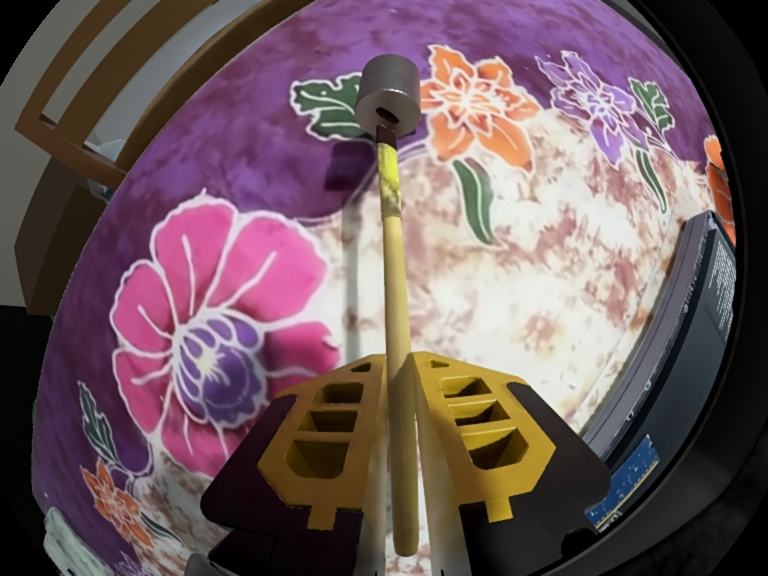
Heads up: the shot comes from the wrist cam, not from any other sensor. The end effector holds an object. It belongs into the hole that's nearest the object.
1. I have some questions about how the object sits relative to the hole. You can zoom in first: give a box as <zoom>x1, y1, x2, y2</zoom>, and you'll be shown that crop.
<zoom>320, 80, 430, 190</zoom>
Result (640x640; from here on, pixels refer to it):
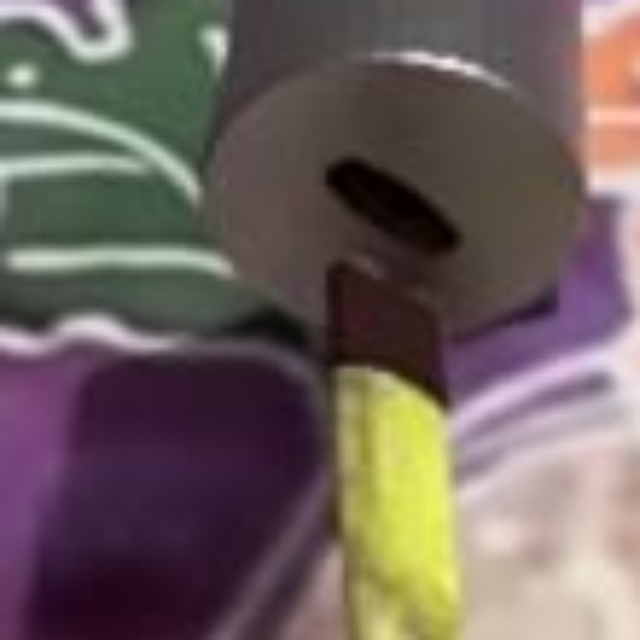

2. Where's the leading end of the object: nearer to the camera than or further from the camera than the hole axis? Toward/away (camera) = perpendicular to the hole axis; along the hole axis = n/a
further

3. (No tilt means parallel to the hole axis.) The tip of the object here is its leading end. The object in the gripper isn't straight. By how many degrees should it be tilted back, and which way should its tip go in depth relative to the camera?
8°, tip away from the camera

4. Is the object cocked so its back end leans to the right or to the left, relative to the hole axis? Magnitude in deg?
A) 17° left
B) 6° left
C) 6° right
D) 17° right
C

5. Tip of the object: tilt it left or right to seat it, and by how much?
Right by 6°
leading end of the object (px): [382, 284]
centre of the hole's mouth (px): [392, 208]
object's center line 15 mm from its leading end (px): [393, 455]
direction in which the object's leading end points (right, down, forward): [-0.05, -0.99, 0.16]
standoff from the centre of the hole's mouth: 1.6 mm
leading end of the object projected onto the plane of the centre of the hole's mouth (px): [384, 269]
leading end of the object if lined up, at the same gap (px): [391, 223]
